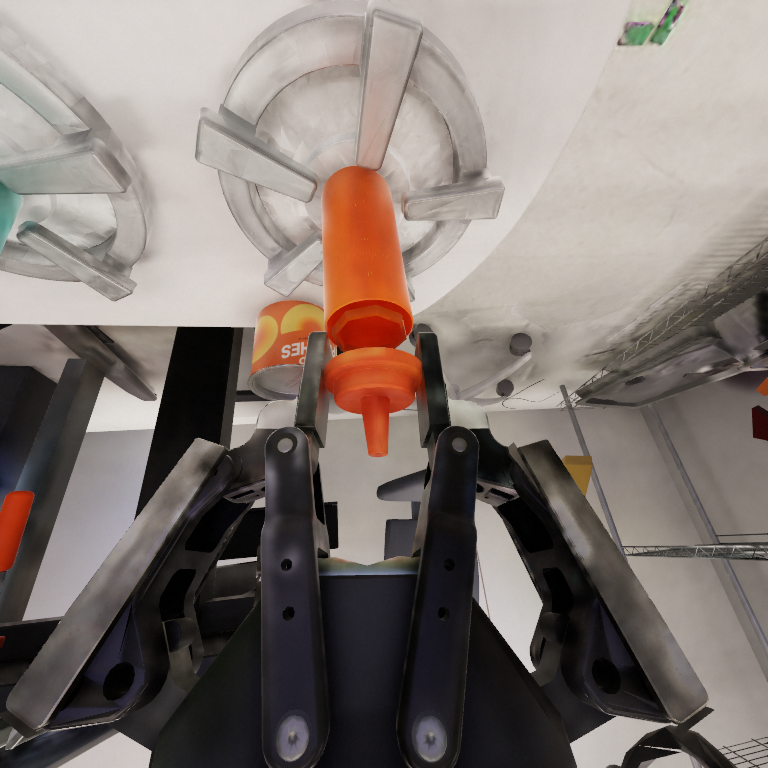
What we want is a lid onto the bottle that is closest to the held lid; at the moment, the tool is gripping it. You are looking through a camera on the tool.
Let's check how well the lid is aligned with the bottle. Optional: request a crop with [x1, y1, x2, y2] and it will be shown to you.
[230, 280, 450, 500]
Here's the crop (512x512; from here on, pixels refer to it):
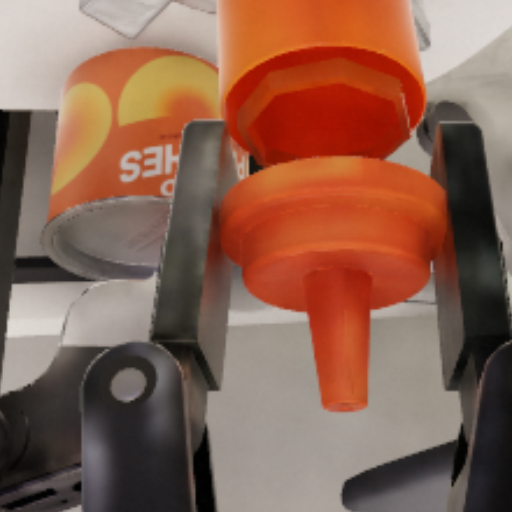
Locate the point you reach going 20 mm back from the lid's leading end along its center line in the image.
[336, 336]
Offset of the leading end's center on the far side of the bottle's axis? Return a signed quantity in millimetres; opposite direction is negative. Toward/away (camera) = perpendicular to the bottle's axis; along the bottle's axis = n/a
-3.3
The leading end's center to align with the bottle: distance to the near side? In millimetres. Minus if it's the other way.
-3.3
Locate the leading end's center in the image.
[335, 212]
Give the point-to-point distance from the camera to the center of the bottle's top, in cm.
12.9 cm
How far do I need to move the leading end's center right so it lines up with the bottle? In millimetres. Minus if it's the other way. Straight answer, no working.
-0.5
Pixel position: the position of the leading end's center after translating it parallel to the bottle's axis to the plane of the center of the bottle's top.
[327, 121]
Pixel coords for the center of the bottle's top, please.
[326, 133]
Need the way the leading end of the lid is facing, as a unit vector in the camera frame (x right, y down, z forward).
[-0.02, -0.92, 0.40]
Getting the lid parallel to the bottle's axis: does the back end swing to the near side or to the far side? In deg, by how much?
3° to the near side
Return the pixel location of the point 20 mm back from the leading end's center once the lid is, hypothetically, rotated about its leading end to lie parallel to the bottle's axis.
[345, 334]
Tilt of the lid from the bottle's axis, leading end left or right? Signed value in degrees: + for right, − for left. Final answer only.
+4
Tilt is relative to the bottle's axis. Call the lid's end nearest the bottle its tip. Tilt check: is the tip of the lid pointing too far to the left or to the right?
right
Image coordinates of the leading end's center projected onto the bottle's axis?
[333, 222]
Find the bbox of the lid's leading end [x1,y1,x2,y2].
[220, 154, 449, 255]
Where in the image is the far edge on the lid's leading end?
[338, 255]
